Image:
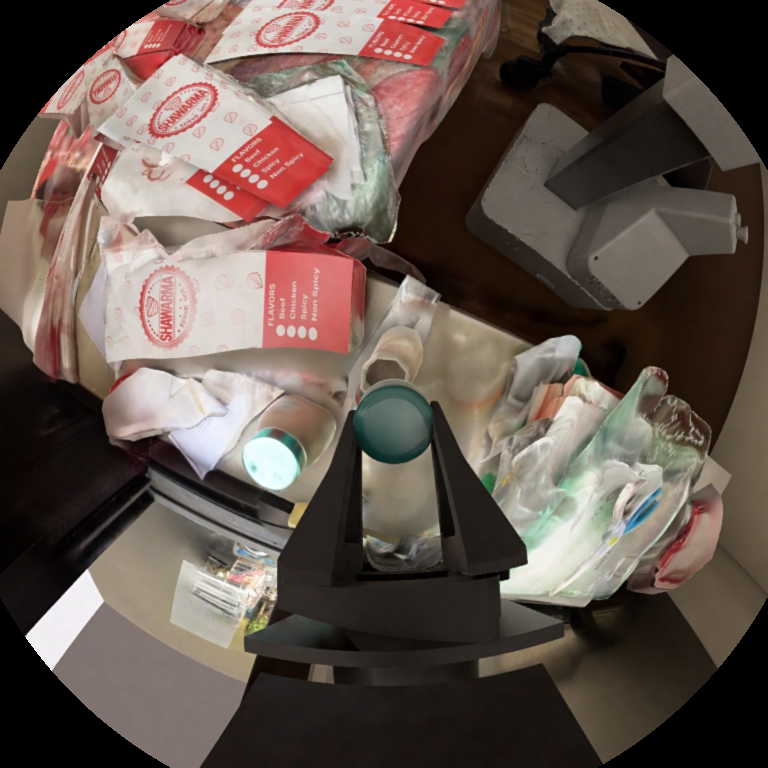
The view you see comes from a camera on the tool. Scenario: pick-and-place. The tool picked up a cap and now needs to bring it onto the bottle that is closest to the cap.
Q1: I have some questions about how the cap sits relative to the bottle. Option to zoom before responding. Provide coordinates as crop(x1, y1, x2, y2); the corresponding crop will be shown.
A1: crop(310, 330, 440, 460)
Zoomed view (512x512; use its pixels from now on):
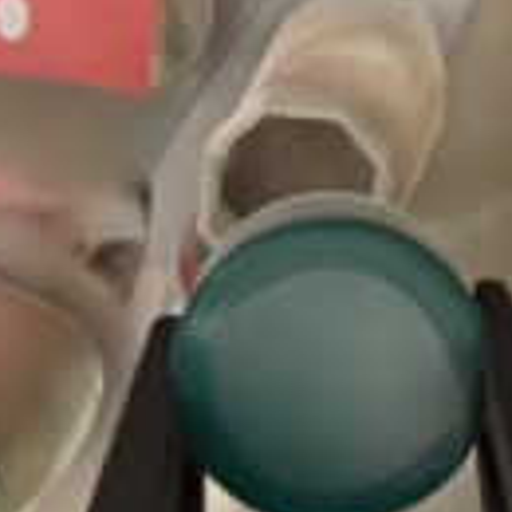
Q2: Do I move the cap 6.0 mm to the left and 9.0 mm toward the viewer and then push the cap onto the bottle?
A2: No. Tilt the cap's rear end 6° away from the viewer, pivoting on its leading end. Then make that move, and push it straight on.
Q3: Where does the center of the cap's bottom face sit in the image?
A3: (329, 332)
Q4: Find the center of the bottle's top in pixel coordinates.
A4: (294, 201)
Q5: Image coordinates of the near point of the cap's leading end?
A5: (340, 192)
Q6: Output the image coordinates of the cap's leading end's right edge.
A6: (469, 341)
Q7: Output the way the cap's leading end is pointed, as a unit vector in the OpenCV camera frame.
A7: [0.02, -0.16, 0.99]
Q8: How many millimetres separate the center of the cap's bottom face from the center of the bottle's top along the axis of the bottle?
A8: Can't tell exactly from nearly end-on: probably 20 to 39 mm. A look from the side would settle it.
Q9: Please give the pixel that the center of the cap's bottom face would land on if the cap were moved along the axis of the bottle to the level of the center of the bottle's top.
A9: (330, 262)
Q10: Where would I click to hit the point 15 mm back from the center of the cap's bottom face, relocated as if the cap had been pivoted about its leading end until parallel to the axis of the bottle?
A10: (328, 379)
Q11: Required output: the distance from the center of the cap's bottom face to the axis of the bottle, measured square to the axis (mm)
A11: 10.8 mm
